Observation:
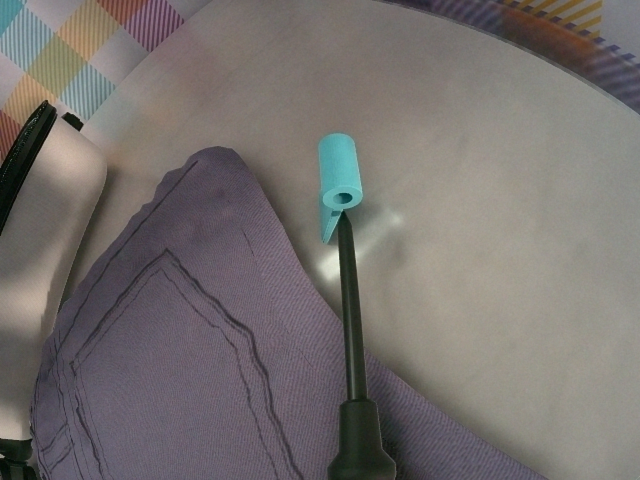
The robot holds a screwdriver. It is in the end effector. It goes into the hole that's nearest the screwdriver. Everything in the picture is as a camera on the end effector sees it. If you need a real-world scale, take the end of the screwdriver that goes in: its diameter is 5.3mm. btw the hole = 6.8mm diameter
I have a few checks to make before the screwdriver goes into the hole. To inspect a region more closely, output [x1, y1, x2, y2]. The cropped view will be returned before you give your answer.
[280, 180, 410, 310]
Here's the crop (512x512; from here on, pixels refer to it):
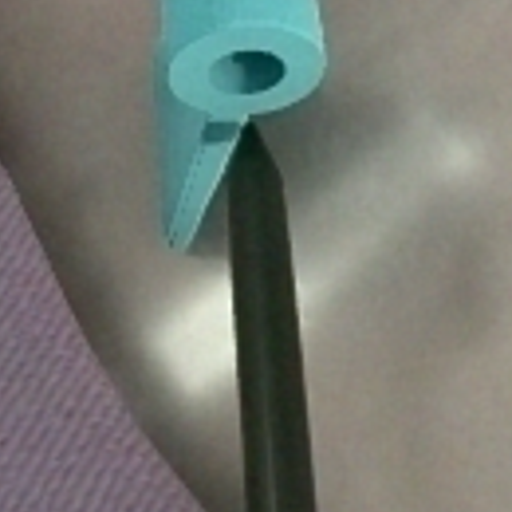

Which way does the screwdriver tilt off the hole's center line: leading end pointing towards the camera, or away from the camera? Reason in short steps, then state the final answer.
If it were straight, the screwdriver would be seen about 59° from end-on
It's seen about 46° from end-on
Its back end leans 59 - 46 = 13° towards the camera, so its leading end points away from the camera
Answer: away

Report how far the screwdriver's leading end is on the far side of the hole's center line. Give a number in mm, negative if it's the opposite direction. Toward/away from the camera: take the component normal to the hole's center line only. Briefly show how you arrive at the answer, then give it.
Leading end at (249, 127), hole at (246, 73)
Gap along the axis ≈ 0.3 mm
Pushed straight in, it lands at (248, 124)
Its miss has a component of 51.8 px away from the camera
Scale that way ≈ 6.07 px/mm
Offset = 51.8 / 6.07 = 8.5 mm
Answer: +8.5
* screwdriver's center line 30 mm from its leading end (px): (273, 409)
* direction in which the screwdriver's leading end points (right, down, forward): [-0.02, -0.78, 0.63]
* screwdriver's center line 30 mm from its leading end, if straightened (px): (280, 442)
